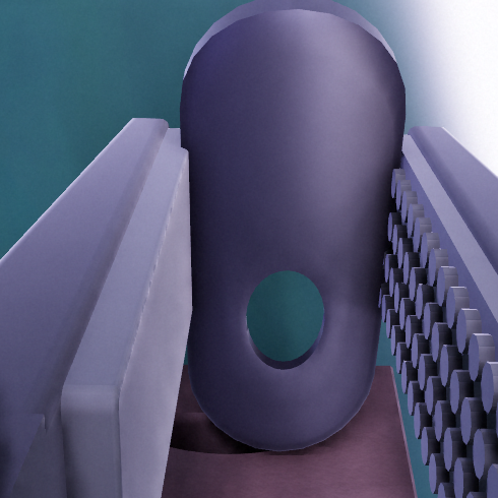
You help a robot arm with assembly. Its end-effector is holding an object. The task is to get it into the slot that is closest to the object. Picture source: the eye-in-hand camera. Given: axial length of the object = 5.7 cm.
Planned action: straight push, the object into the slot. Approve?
No. Shift the object 6.4 mm left and 2.5 mm farther from the camera. Then guide it straight in.
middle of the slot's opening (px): [230, 432]
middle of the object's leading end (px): [279, 439]
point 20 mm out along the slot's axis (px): [228, 307]
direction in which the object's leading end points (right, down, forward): [-0.04, 0.83, 0.55]
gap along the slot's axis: 1.0 mm
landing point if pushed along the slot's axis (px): [278, 445]
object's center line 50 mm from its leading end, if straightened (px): [287, 66]
